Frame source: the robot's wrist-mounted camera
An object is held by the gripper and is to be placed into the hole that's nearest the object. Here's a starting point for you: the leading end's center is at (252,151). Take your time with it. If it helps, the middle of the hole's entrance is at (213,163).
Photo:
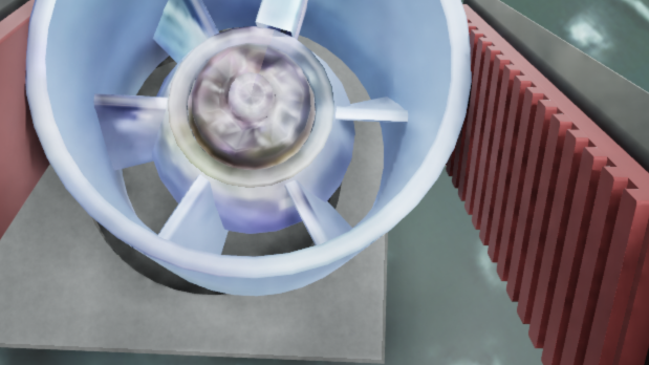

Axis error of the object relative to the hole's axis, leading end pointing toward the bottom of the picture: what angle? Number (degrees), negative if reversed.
+1
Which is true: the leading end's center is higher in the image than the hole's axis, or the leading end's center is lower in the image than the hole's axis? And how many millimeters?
3 mm lower
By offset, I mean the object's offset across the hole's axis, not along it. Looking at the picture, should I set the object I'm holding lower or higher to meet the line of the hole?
higher
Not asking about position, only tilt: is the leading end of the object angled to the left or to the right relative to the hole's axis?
Right
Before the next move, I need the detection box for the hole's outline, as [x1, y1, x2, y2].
[80, 37, 342, 295]
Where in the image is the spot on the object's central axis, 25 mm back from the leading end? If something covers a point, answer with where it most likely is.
(251,117)
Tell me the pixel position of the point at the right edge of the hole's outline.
(342,166)
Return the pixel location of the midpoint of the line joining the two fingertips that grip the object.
(252,65)
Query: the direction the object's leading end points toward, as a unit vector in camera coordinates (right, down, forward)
[-0.02, 0.17, 0.99]
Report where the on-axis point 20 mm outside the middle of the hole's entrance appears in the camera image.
(217,144)
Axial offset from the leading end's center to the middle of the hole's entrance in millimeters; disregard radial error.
Hard to tell from nearly end-on: about 26 to 45 mm. A side view would help.
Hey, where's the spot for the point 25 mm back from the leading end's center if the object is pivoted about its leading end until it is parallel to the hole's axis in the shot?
(265,120)
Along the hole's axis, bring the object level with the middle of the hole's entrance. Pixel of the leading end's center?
(242,178)
